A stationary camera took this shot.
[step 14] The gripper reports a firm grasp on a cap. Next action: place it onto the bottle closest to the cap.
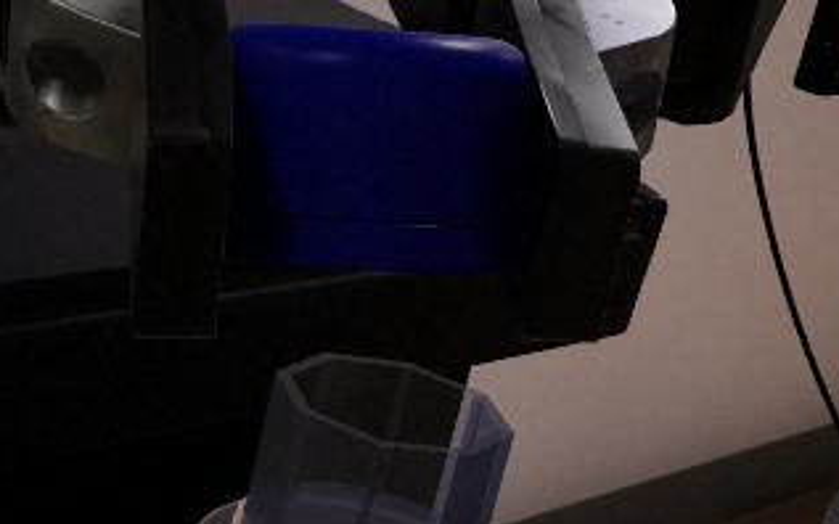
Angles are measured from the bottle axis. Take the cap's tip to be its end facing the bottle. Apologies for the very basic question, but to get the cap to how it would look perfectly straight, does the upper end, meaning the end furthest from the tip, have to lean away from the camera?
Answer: No

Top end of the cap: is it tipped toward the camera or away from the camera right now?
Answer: away

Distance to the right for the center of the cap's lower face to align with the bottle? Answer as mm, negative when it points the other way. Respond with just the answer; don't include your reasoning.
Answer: 6.2

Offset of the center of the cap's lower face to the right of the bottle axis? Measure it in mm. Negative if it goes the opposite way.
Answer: -6.2

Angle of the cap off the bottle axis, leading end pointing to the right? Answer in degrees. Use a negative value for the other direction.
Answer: 11

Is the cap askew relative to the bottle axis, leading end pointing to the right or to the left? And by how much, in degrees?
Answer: right, 11°

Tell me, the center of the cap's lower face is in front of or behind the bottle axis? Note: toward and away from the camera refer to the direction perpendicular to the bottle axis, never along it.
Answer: in front

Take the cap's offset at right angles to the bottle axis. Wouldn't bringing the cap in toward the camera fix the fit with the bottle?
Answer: No
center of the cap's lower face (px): (364, 256)
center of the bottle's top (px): (395, 401)
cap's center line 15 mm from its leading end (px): (372, 92)
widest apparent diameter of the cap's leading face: 319 px
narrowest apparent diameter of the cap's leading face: 28 px
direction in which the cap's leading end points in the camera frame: [-0.07, 0.99, 0.15]
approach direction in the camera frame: [-0.27, 0.90, 0.34]
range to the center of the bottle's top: 22.5 cm
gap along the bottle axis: 16.0 mm
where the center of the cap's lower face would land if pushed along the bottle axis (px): (326, 412)
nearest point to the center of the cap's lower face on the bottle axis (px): (434, 250)
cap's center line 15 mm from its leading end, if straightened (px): (402, 102)
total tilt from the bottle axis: 16°
